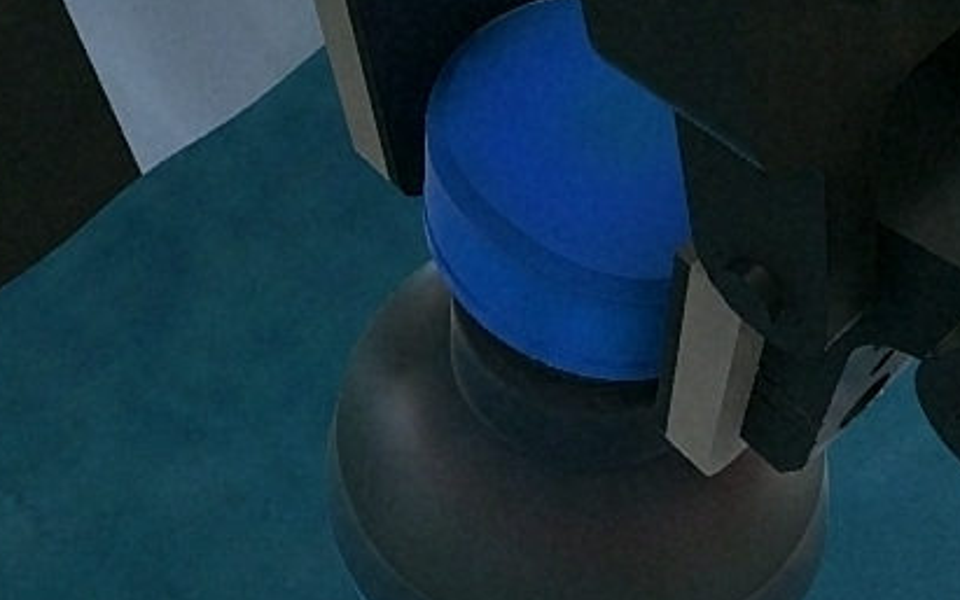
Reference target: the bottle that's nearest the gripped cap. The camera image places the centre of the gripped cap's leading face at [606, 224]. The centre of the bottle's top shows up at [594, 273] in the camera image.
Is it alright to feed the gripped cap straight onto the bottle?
Not yet. Tilt the gripped cap's back end 3° to the left and 2° toward the viewer, pivoting on its bottom. Move the gripped cap 1.0 mm to the left and 2.2 mm toward the viewer. Then push it straight on.
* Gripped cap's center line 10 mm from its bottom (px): [615, 160]
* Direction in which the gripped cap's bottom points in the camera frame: [-0.15, 0.46, 0.87]
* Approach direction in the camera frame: [-0.10, 0.43, 0.90]
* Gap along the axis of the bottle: 5.2 mm
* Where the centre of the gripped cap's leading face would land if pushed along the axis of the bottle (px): [605, 253]
